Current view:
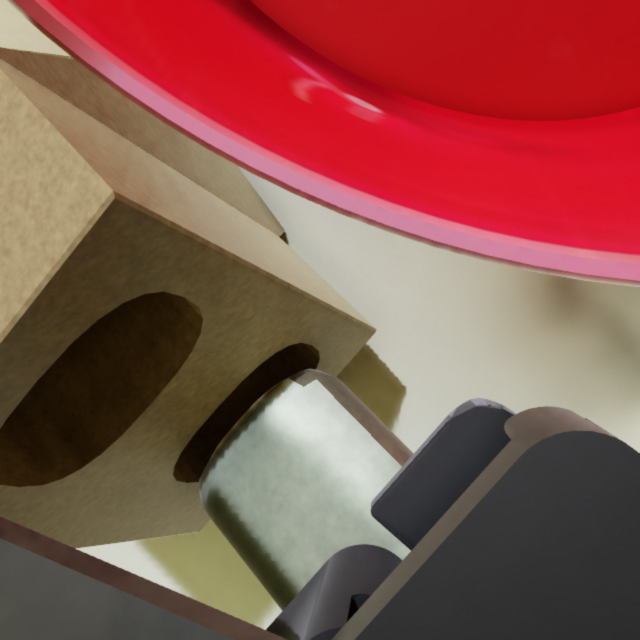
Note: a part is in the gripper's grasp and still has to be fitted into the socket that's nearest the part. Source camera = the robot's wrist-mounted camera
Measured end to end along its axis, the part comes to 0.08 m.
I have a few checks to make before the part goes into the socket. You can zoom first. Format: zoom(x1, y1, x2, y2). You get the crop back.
zoom(120, 260, 460, 600)
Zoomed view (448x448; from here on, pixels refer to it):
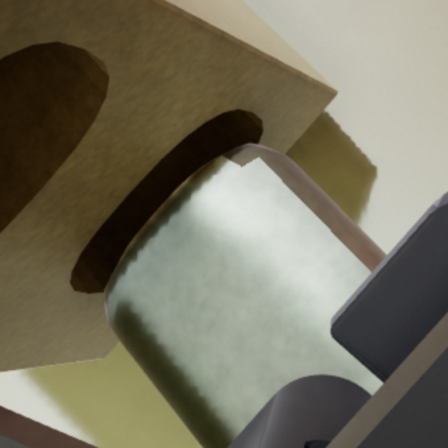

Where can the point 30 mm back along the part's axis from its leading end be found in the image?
(281, 332)

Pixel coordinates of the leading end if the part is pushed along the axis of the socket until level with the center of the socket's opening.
(175, 211)

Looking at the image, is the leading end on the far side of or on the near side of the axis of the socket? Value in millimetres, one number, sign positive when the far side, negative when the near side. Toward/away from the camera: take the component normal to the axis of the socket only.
4.3

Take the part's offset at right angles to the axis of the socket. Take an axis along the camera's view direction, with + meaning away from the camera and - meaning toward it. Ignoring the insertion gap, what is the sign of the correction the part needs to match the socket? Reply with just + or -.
-

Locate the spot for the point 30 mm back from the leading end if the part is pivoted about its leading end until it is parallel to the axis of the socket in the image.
(280, 333)

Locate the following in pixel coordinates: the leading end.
(178, 215)

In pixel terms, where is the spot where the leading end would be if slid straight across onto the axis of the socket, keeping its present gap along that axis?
(173, 208)

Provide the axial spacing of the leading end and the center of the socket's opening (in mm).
1.1 mm

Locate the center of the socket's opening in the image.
(169, 204)
